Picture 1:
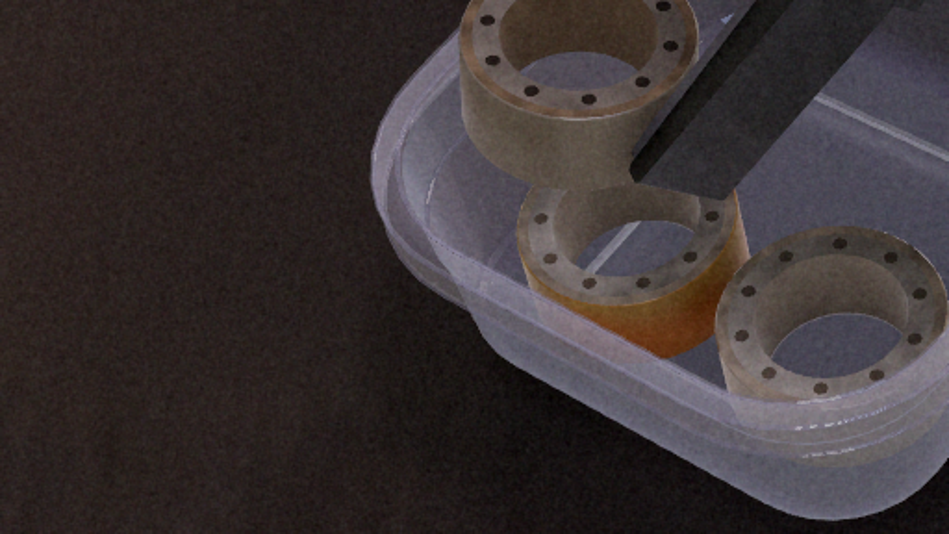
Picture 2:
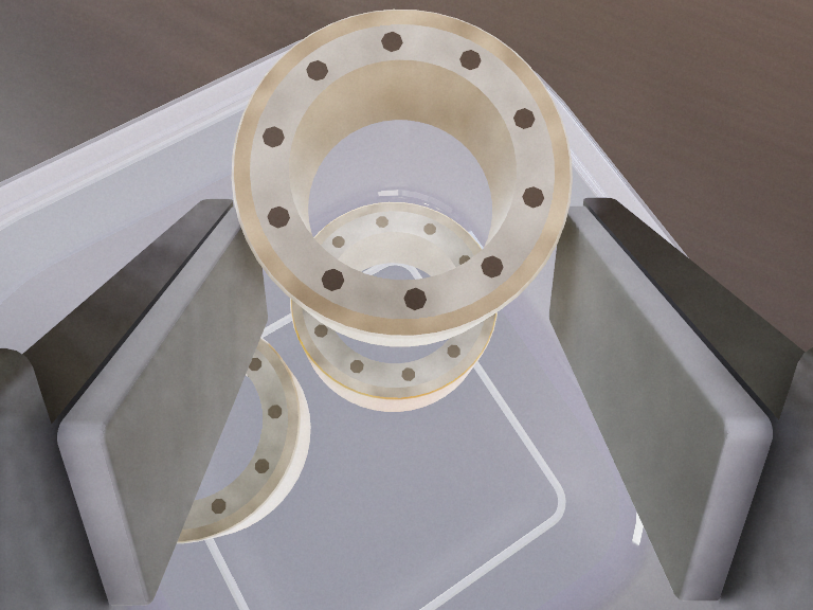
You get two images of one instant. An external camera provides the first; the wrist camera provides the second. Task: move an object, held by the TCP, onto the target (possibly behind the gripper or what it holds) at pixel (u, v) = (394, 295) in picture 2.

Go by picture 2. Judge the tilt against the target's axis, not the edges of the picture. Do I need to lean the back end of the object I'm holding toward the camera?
No.
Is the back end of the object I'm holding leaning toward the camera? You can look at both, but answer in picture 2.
Yes.
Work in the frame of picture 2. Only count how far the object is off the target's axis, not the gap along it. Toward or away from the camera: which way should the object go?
Toward the camera
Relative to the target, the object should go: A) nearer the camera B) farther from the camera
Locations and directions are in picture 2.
A
